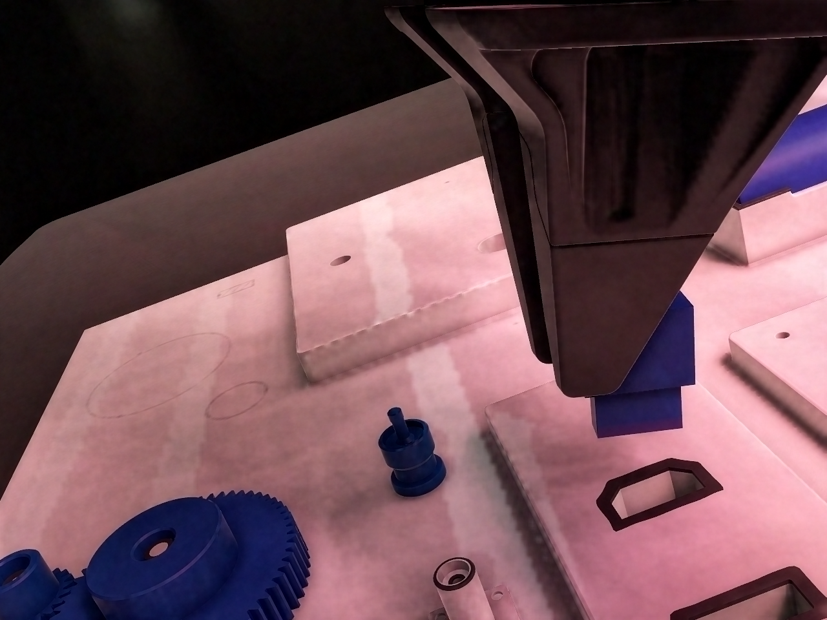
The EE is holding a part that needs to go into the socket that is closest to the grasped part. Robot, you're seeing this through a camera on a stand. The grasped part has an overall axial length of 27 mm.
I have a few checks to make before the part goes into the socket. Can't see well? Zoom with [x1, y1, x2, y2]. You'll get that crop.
[500, 300, 750, 550]
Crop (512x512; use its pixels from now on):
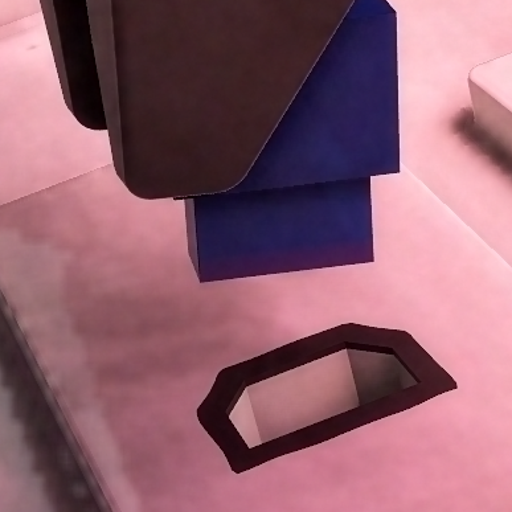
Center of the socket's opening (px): [314, 387]
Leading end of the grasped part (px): [277, 252]
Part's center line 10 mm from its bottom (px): [272, 162]
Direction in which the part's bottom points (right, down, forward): [0.14, 0.93, 0.35]
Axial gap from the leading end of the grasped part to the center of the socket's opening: 16.0 mm
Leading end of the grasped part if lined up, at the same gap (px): [282, 261]
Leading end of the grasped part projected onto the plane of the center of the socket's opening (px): [309, 378]
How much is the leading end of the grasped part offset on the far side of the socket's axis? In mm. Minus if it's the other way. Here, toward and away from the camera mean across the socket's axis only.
+1.6
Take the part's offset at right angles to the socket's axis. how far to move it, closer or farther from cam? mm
closer, 1.6 mm
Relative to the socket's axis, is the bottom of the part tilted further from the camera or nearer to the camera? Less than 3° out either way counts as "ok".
Nearer
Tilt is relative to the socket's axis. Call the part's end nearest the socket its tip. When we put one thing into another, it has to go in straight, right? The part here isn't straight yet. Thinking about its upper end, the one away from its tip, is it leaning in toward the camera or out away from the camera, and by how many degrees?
Out away from the camera, 5 degrees.
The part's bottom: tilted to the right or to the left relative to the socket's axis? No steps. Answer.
Left
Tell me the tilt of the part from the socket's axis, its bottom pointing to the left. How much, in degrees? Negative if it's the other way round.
+10
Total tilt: 11°
